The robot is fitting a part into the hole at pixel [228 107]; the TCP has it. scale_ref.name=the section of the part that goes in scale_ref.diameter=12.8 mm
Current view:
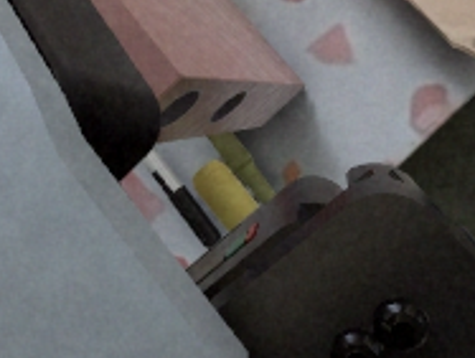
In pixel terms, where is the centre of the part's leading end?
(203, 169)

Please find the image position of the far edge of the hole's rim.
(230, 112)

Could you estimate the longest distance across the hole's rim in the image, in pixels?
46 px

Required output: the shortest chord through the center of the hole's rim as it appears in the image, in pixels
11 px

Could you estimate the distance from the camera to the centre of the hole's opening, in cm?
16.5 cm

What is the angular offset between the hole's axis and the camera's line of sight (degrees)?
76 degrees

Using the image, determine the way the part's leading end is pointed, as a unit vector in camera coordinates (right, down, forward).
[-0.62, -0.76, 0.21]

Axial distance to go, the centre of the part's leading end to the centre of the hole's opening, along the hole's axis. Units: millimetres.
9.8 mm

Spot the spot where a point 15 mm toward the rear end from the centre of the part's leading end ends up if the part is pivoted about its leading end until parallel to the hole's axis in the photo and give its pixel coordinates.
(232, 206)

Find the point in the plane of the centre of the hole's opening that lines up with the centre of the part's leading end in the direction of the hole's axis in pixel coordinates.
(185, 146)

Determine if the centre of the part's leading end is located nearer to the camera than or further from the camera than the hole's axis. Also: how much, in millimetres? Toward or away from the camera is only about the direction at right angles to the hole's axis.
Can't tell exactly from this view: probably between 5.0 mm nearer and 9.0 mm further. A closer look or another angle would help.

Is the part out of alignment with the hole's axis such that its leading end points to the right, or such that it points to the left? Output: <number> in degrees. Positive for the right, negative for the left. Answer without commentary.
-1

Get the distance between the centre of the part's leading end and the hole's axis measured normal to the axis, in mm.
19.3 mm
